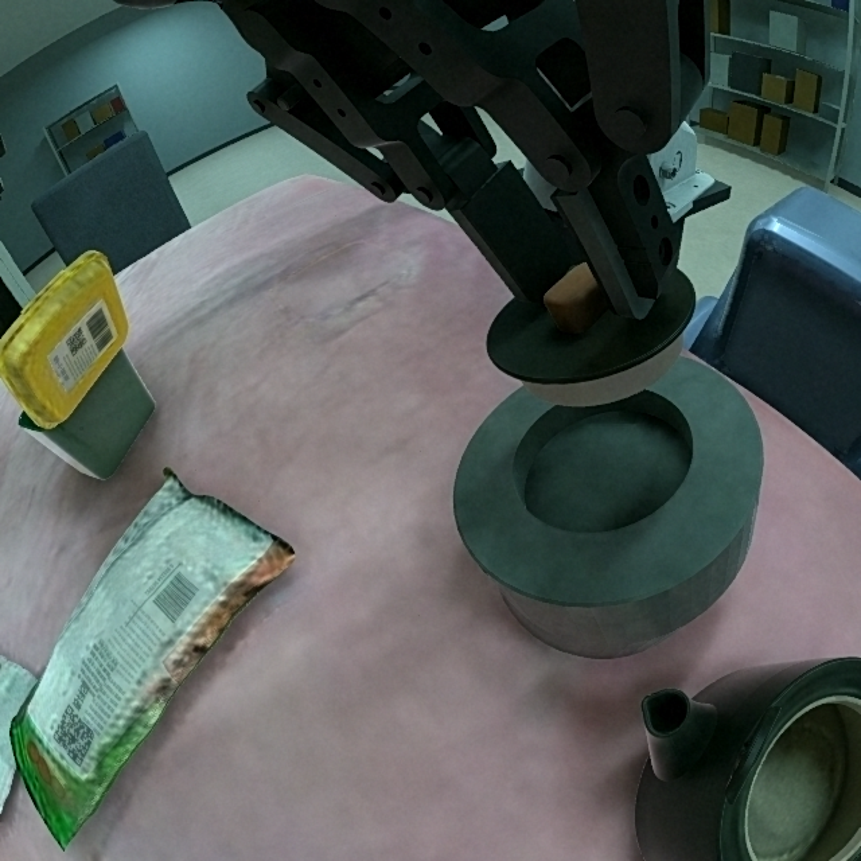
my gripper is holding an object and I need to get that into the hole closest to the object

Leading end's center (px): [599, 347]
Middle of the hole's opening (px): [599, 450]
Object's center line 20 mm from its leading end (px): [579, 287]
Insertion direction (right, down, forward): [0.46, 0.67, 0.57]
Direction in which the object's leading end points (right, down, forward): [0.46, 0.68, 0.57]
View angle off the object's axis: 56°
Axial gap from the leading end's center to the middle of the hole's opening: 32.4 mm
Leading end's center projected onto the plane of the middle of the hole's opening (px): [621, 424]
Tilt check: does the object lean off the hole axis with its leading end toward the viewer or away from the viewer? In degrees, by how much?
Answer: Toward, 1°
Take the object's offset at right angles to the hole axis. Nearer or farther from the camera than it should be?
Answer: farther
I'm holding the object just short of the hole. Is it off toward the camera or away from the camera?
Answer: It's off away from the camera.
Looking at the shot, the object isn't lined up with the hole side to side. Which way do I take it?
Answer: Left
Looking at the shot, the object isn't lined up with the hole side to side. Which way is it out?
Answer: Right
